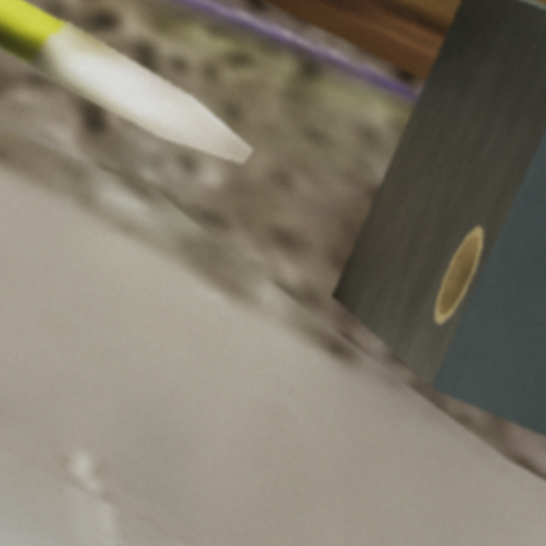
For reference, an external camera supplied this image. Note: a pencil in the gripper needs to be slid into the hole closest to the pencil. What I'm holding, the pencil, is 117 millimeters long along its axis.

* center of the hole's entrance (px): (458, 275)
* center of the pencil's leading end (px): (248, 156)
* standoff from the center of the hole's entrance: 26.8 mm
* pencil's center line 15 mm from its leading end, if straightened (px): (117, 100)
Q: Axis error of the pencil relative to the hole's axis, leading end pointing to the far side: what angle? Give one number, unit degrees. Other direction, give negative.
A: -4
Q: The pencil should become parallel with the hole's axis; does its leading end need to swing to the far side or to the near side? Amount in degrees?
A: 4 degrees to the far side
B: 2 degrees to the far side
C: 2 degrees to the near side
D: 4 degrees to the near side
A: A
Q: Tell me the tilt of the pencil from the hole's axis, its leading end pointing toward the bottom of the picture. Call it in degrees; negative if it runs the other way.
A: 6
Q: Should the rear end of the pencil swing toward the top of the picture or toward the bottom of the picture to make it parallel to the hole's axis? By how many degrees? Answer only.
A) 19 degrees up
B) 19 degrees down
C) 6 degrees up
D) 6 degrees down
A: D
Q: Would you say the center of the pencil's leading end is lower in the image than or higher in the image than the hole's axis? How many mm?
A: 2.8 mm higher
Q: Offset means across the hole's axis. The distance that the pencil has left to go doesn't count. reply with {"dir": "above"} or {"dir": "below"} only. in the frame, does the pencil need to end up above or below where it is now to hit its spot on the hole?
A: {"dir": "below"}
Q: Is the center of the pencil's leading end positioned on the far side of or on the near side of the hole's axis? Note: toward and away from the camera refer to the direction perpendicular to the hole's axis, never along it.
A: near side
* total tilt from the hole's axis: 7 degrees
